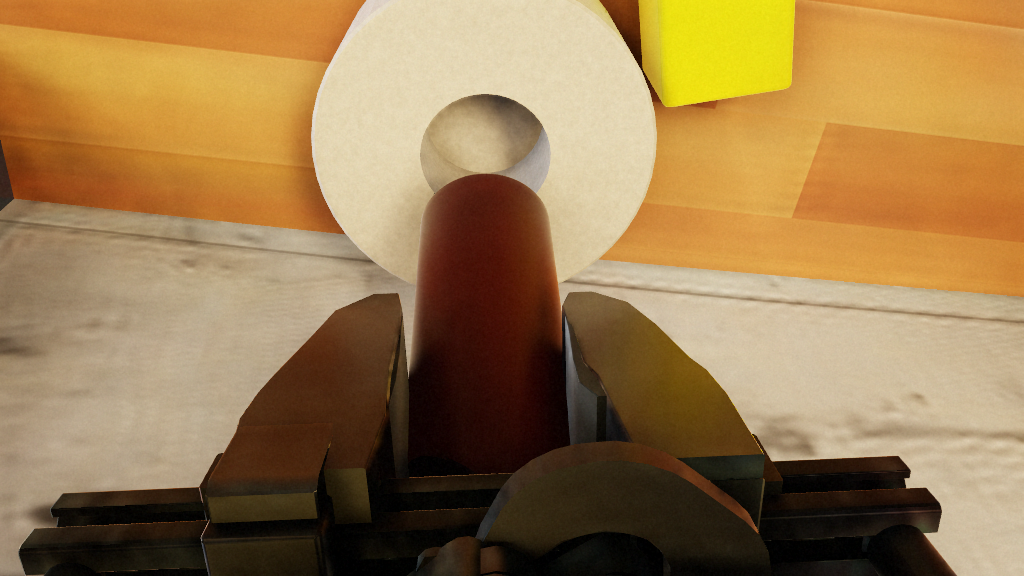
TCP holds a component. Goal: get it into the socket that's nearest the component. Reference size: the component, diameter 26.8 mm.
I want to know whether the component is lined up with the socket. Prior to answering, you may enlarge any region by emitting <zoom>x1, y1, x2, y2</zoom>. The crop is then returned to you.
<zoom>230, 0, 770, 540</zoom>
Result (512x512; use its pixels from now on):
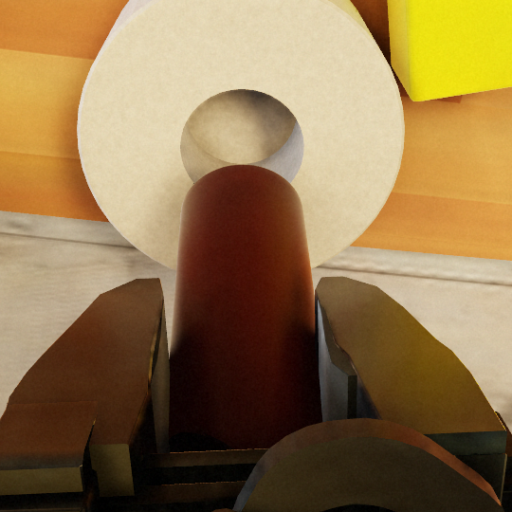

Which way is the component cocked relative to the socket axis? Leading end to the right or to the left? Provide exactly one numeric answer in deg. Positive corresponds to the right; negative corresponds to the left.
0

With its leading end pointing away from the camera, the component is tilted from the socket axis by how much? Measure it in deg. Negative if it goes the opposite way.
-8

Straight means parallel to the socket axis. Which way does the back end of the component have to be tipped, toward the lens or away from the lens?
Toward the lens

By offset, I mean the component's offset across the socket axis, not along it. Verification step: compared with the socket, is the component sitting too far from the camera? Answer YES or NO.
YES

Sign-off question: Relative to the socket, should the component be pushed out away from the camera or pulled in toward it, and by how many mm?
In toward the camera, 7 mm

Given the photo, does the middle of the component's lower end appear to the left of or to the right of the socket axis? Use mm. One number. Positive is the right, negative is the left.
0
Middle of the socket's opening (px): (242, 149)
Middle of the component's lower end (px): (242, 214)
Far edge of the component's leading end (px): (242, 261)
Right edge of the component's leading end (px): (303, 213)
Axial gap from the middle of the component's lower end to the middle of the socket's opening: 20 mm
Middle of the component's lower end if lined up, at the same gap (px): (243, 185)
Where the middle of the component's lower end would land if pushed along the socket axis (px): (241, 176)
